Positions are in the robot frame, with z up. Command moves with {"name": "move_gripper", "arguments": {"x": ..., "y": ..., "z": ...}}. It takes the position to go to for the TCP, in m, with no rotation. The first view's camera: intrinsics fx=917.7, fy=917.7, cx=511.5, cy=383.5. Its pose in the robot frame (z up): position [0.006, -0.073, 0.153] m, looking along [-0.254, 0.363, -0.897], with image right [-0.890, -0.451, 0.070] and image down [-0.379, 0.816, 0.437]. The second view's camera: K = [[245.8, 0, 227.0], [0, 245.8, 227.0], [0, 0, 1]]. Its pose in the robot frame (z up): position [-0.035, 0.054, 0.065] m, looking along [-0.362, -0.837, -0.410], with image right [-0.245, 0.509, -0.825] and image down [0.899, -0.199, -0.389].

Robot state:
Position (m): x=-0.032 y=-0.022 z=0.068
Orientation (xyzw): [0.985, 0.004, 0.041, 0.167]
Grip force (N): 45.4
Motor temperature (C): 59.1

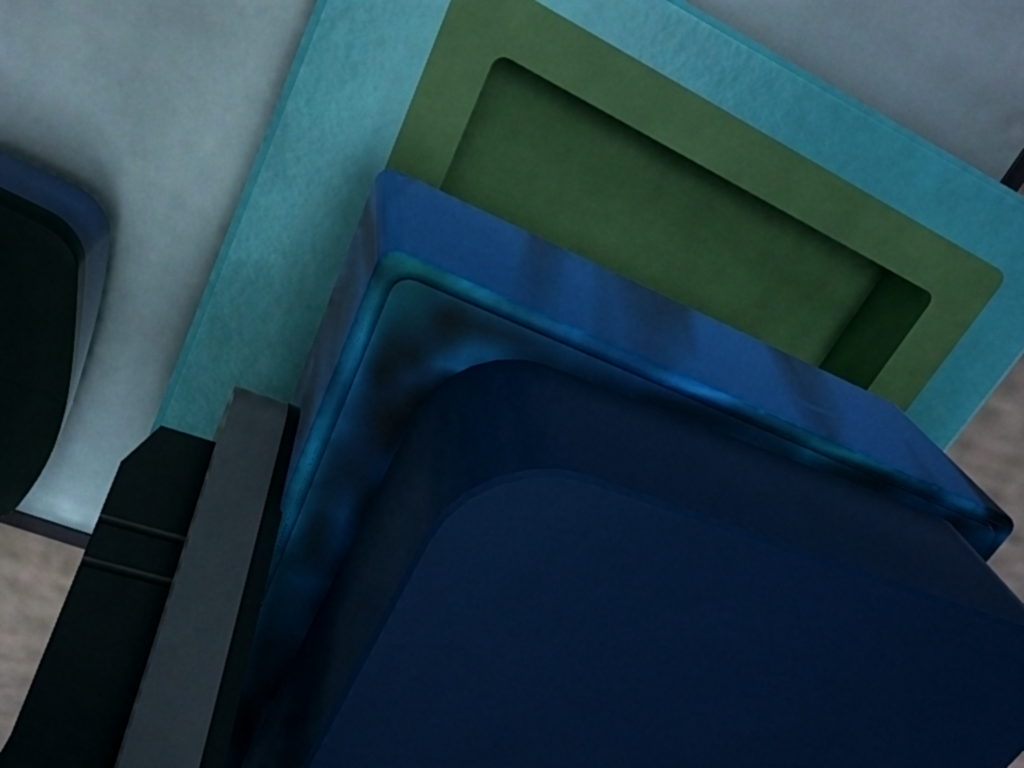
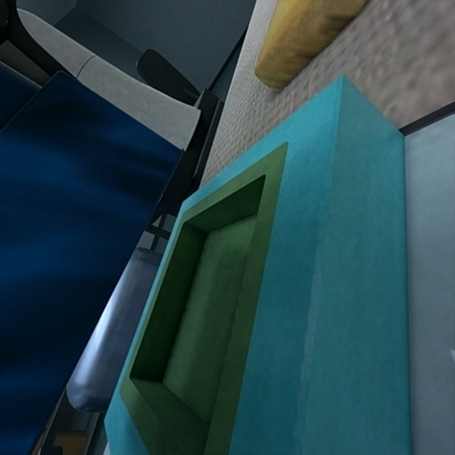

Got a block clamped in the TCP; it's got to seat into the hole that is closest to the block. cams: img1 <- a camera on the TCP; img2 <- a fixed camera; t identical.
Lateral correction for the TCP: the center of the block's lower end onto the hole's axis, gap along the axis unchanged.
{"name": "move_gripper", "arguments": {"x": -0.042, "y": -0.031, "z": 0.068}}
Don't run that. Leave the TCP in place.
{"name": "move_gripper", "arguments": {"x": -0.032, "y": -0.022, "z": 0.068}}
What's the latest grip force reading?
45.4 N
